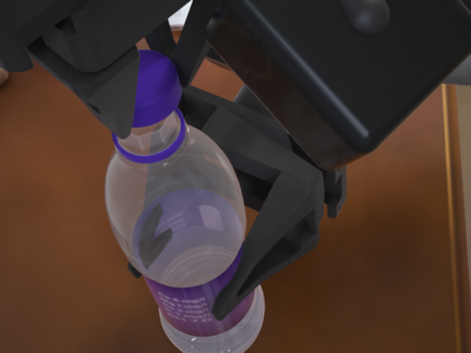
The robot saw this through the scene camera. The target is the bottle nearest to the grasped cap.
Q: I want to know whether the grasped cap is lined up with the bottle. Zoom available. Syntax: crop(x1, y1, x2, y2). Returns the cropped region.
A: crop(100, 60, 230, 190)
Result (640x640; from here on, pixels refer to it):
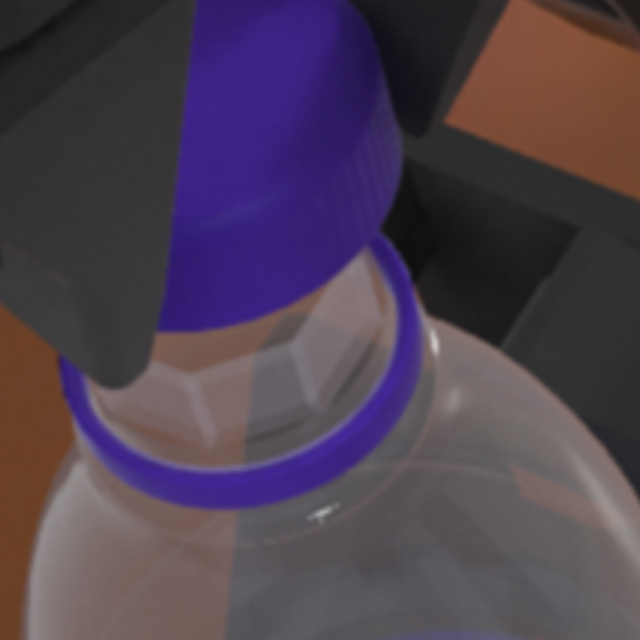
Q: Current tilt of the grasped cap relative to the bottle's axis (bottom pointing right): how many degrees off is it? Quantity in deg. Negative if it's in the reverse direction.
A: 1
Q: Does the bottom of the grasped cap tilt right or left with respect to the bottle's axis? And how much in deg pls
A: right, 1 degree
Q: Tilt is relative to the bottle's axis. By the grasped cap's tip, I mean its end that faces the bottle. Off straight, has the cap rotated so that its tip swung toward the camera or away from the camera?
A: Toward the camera
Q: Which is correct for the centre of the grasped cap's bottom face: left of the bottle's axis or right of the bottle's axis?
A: right
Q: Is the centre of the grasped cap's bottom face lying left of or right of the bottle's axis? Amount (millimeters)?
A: right, 2 mm
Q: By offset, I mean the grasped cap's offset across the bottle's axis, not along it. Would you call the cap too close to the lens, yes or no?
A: No
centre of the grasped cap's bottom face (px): (213, 185)
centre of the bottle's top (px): (209, 258)
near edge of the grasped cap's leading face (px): (261, 320)
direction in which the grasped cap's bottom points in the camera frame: [0.15, 0.58, 0.80]
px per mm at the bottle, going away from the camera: 10.0
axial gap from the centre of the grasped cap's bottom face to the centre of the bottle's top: 7 mm
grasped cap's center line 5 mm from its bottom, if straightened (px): (198, 143)
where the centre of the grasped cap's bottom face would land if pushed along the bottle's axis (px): (231, 237)
